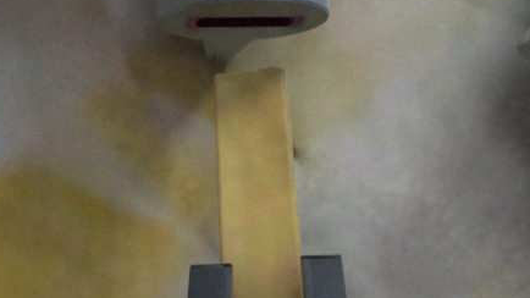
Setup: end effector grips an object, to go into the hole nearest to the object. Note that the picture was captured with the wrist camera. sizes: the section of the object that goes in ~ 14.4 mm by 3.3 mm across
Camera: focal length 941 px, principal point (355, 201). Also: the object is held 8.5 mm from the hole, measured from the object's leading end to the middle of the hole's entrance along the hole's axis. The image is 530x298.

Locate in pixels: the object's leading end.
(249, 71)
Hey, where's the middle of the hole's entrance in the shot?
(245, 22)
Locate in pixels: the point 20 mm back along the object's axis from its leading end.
(256, 172)
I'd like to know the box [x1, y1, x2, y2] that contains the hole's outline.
[193, 17, 297, 27]
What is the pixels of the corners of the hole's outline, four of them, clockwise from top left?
(198, 17), (297, 17), (289, 26), (193, 27)
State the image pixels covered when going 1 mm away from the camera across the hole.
1.3
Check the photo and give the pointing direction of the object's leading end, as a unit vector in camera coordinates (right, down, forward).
[-0.09, -0.95, 0.29]
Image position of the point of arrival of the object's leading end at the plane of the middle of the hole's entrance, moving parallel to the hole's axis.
(246, 26)
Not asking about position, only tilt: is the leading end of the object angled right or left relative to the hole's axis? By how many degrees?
0.4 degrees right
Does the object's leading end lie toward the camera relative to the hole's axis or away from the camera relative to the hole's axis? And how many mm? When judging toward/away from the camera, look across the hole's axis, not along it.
3 mm away
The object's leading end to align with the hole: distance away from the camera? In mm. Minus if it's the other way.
-3
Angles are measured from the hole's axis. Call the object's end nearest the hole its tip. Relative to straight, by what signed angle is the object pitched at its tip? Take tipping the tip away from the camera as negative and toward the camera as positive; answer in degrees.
-14.3°
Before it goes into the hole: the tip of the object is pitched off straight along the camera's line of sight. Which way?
Away from the lens
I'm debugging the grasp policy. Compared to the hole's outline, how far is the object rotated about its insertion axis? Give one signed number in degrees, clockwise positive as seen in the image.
-16.5°
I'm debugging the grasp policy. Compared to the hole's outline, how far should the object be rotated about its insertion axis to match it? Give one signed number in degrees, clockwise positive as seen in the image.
16.5°
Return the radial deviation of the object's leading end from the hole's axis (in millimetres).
3
